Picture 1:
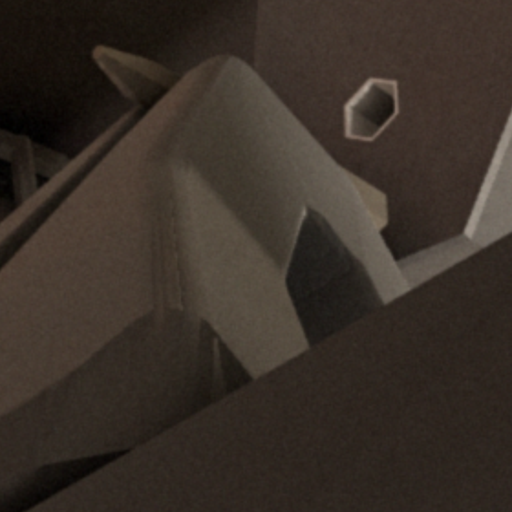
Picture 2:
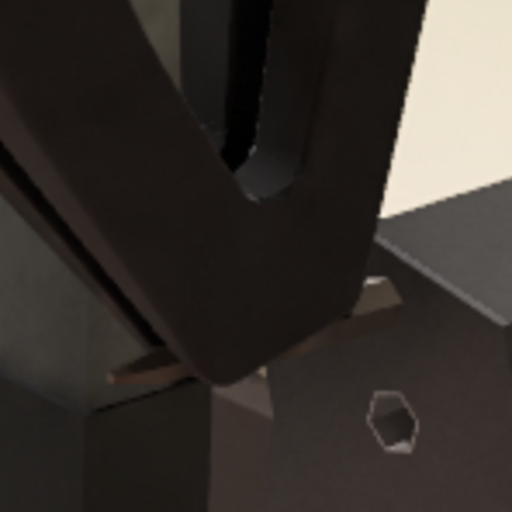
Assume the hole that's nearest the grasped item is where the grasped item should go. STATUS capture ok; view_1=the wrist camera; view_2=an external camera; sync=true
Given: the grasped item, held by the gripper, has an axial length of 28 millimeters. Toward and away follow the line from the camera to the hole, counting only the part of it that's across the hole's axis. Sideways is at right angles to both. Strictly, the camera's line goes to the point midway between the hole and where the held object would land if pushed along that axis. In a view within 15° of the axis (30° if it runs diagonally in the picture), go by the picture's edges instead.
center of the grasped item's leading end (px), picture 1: (365, 217)
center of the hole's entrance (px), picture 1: (370, 109)
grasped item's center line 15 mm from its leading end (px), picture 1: (230, 134)
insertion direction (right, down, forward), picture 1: [0.63, 0.43, 0.65]
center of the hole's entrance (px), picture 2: (392, 421)
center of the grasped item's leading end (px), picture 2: (382, 302)
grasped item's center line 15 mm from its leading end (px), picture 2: (242, 341)
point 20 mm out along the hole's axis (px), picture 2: (213, 491)
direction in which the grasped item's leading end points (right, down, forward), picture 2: [0.60, -0.20, 0.77]
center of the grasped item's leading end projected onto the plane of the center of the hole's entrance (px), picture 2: (409, 293)
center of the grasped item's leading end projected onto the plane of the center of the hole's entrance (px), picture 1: (391, 233)
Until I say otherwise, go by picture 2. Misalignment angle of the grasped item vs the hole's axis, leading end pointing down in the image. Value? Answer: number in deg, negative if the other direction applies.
+3
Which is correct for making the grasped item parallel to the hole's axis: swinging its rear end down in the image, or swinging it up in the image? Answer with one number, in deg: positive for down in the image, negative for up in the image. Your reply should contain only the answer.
+3
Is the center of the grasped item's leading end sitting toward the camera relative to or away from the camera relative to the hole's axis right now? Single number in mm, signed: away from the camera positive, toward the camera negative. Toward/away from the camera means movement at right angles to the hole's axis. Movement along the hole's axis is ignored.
-7
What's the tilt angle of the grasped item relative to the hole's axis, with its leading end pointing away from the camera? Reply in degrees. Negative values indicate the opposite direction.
0
